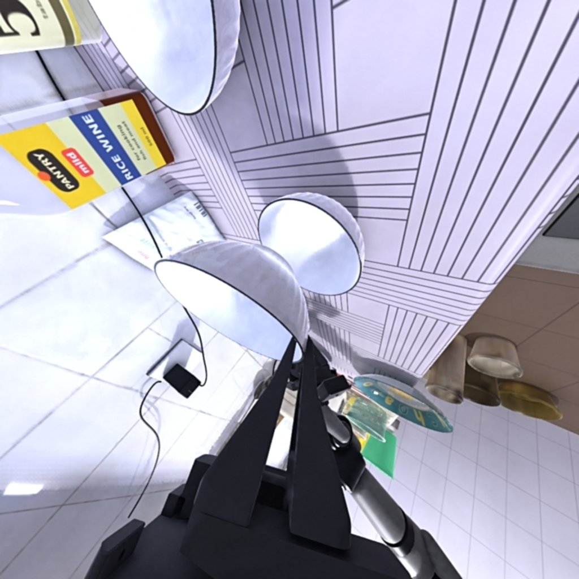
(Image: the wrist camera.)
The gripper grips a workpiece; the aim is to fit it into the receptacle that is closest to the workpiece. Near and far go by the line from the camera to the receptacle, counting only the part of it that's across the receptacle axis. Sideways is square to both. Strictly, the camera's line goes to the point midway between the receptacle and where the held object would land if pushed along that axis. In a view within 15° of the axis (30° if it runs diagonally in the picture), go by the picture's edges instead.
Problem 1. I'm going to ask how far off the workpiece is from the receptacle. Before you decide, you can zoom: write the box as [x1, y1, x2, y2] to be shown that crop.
[130, 90, 430, 390]
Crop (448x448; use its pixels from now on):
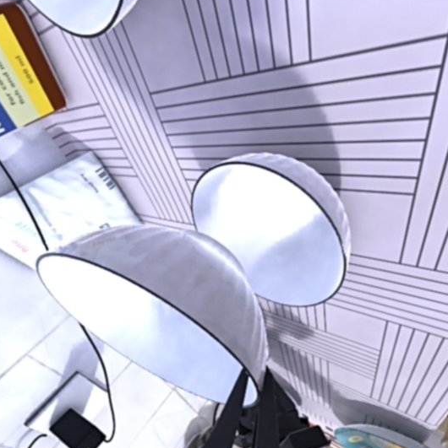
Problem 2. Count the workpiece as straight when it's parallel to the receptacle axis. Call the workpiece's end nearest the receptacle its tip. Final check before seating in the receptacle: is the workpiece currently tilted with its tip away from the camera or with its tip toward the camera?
It is tilted with its tip 6° away from the camera.
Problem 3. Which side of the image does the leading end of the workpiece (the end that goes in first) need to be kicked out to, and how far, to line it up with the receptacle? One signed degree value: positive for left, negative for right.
-6°
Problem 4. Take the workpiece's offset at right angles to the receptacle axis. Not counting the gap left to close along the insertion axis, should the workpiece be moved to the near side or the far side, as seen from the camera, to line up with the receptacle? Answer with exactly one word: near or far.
far
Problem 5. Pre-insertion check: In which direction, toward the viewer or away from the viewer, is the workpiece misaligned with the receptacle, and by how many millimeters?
Toward the viewer, 5.0 mm
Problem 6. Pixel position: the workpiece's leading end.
(204, 267)
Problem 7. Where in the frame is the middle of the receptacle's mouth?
(259, 247)
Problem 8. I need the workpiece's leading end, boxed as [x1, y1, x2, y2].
[164, 228, 247, 298]
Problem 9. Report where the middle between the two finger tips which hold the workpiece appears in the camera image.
(257, 372)
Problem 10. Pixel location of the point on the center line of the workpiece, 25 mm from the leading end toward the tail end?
(181, 299)
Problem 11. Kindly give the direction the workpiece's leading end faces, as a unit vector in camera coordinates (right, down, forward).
[0.43, -0.74, 0.52]
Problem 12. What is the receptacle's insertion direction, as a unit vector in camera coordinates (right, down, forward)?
[0.55, -0.71, 0.45]
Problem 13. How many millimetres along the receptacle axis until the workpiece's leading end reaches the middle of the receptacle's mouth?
40.8 mm
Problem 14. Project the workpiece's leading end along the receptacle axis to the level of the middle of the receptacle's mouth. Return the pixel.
(242, 226)
